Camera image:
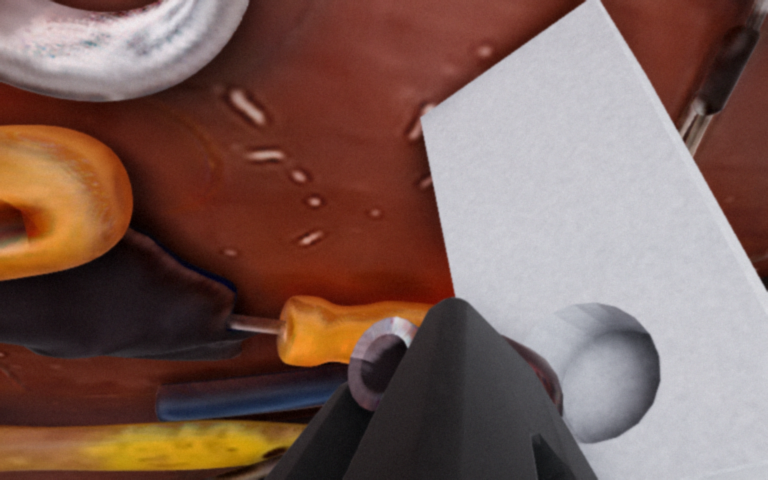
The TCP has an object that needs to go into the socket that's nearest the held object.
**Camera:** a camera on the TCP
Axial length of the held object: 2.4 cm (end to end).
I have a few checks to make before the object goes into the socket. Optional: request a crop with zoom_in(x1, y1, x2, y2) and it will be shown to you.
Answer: zoom_in(368, 80, 768, 480)
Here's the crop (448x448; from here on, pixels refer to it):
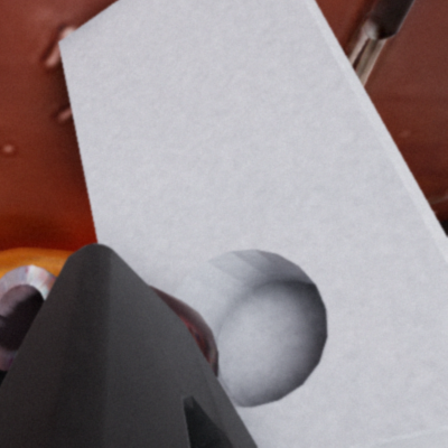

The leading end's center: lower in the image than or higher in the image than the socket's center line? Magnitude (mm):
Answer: Lower, 7.8 mm

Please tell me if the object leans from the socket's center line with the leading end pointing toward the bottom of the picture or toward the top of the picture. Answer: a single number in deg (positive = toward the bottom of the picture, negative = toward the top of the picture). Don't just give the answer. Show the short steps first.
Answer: Leading end at (156, 365)
20 mm back along its center line: (51, 326)
If it were straight, that would be at (48, 330)
The difference has a component of 4.8 px toward the top of the picture
At about 10.78 px/mm, that's 4.8 / 10.78 = 0.4 mm
Its back end leans asin(0.4 / 20) = 1° that way, so its leading end points toward the bottom of the picture
=> 1

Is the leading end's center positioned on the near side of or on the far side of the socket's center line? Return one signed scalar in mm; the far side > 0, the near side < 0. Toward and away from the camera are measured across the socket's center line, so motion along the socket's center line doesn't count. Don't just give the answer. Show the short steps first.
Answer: Leading end at (156, 365), socket at (239, 325)
Gap along the axis ≈ 4.3 mm
Pushed straight in, it lands at (174, 371)
Its miss has a component of 46.4 px to the far side
Scale that way ≈ 8.05 px/mm
Offset = 46.4 / 8.05 = 5.8 mm
=> 5.8

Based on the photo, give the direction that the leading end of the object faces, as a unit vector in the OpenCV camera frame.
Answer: [0.64, 0.38, 0.66]

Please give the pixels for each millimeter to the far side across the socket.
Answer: 8.5

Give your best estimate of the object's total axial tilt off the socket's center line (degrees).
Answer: 2°
